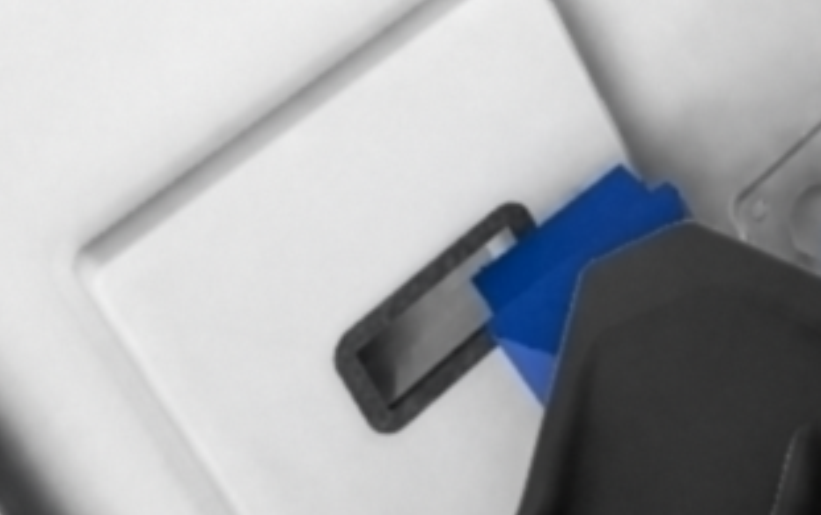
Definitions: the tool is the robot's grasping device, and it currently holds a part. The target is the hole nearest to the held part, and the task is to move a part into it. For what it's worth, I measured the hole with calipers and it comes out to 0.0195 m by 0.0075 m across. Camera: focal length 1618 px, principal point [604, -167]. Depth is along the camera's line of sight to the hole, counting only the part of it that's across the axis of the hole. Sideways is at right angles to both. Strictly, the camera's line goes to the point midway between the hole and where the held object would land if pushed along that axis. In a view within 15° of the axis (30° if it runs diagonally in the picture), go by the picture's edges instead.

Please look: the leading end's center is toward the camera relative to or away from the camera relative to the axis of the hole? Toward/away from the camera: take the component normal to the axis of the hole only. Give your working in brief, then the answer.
Leading end at [562, 244], hole at [451, 315]
Gap along the axis ≈ 2.9 mm
Pushed straight in, it lands at [546, 237]
Its miss has a component of 52.2 px away from the camera
Scale that way ≈ 8.54 px/mm
Offset = 52.2 / 8.54 = 6.1 mm
Answer: away
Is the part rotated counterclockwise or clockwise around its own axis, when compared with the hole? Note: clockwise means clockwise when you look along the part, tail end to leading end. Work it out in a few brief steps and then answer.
Across its leading end, its midline runs from [486, 303] to [635, 187]
Matched to the hole, that would run from [482, 297] to [639, 193]
So it's rolled about 5° counterclockwise
Answer: counterclockwise
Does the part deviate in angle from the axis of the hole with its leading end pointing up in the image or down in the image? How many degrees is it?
up, 13°
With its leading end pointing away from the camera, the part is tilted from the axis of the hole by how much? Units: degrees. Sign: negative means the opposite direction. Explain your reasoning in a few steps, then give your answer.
Leading end at [562, 244]
10 mm back along its center line: [602, 289]
If it were straight, that would be at [619, 269]
The difference has a component of 5.0 px toward the camera
At about 8.69 px/mm, that's 5.0 / 8.69 = 0.6 mm
Its tail end leans asin(0.6 / 10) = 3° that way, so its leading end points away from the camera
Answer: 3
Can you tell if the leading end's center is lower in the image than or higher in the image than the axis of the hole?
higher
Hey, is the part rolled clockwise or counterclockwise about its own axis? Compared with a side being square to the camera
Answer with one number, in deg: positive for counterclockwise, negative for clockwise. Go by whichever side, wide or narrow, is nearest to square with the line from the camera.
-7
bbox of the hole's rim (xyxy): [353, 221, 543, 413]
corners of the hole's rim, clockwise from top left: [353, 352], [511, 221], [543, 281], [390, 413]
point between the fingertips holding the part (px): [678, 280]
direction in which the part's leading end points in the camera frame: [-0.40, -0.19, 0.90]
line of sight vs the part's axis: 33°
